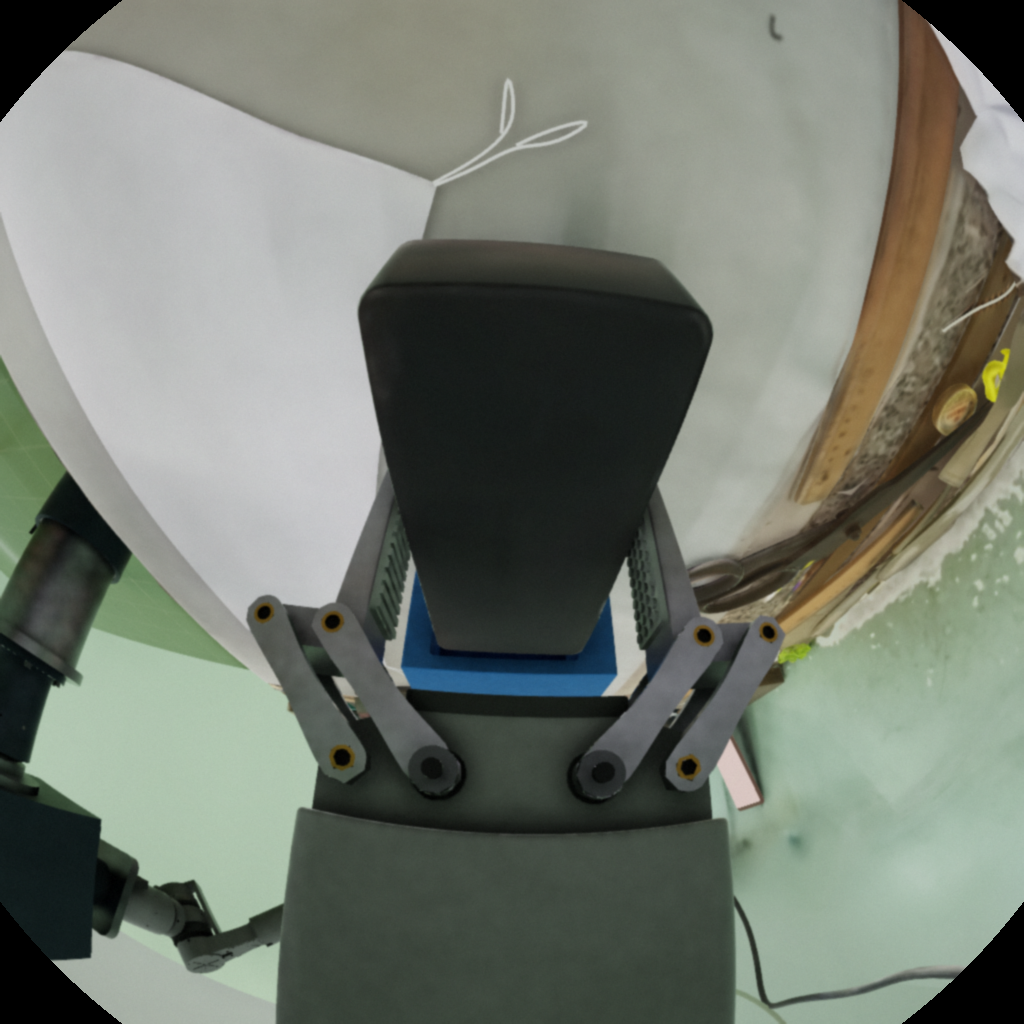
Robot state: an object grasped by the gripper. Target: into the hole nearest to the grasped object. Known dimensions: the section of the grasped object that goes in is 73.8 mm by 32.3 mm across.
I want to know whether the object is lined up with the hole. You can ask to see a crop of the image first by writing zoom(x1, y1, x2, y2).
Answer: zoom(190, 270, 740, 820)
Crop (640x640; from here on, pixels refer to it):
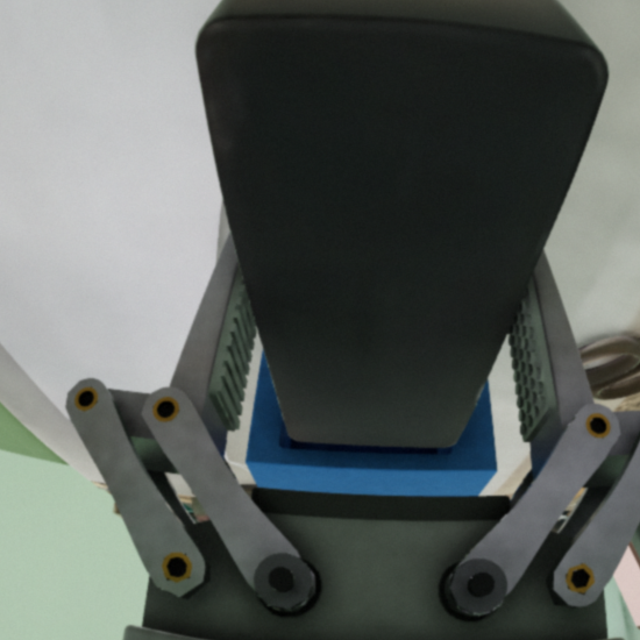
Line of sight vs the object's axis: 24°
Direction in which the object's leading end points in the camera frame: [-0.04, 0.62, 0.78]
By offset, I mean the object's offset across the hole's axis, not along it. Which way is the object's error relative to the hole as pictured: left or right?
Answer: Right
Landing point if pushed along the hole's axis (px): [373, 417]
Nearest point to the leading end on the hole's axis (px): [367, 414]
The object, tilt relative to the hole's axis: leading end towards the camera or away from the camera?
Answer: Away
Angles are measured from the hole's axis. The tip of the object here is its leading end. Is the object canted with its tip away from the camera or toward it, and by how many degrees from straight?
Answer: Tip away from the camera, 2°
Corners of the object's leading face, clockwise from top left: [302, 380], [446, 386], [448, 449], [295, 442]
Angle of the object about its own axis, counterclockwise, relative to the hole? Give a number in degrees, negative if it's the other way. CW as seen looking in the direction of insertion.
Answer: -1
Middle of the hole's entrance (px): [366, 416]
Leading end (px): [373, 414]
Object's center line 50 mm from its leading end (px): [378, 360]
